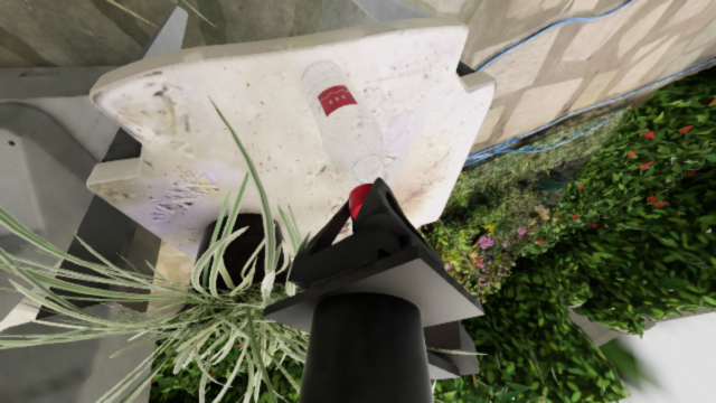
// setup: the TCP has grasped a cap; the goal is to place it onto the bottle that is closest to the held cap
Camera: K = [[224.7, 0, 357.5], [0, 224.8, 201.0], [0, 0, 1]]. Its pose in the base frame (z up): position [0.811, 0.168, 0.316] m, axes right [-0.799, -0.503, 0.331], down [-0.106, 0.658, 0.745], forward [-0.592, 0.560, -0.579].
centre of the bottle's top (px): (374, 180)
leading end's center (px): (367, 195)
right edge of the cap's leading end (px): (384, 190)
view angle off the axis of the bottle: 51.7 deg
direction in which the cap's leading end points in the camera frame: [-0.11, -0.80, 0.60]
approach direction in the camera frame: [-0.33, -0.75, 0.58]
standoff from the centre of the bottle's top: 10.0 mm
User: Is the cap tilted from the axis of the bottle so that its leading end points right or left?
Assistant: right
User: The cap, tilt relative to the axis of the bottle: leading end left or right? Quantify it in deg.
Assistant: 12.3 deg right
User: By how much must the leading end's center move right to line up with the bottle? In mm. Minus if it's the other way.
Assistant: 11.8
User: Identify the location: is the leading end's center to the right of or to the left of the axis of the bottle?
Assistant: left
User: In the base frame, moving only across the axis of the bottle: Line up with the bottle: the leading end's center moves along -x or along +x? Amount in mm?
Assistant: 6.4 mm -x
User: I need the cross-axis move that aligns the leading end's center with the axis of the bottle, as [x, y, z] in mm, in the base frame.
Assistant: [-6.4, -10.0, 0.0]
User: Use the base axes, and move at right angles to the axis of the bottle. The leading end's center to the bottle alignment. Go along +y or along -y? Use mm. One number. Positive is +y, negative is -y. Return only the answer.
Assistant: -10.0
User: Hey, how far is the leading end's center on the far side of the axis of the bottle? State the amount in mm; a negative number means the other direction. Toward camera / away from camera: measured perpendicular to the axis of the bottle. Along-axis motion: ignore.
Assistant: 1.1
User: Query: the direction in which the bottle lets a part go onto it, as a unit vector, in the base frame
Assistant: [0.00, 0.00, -1.00]
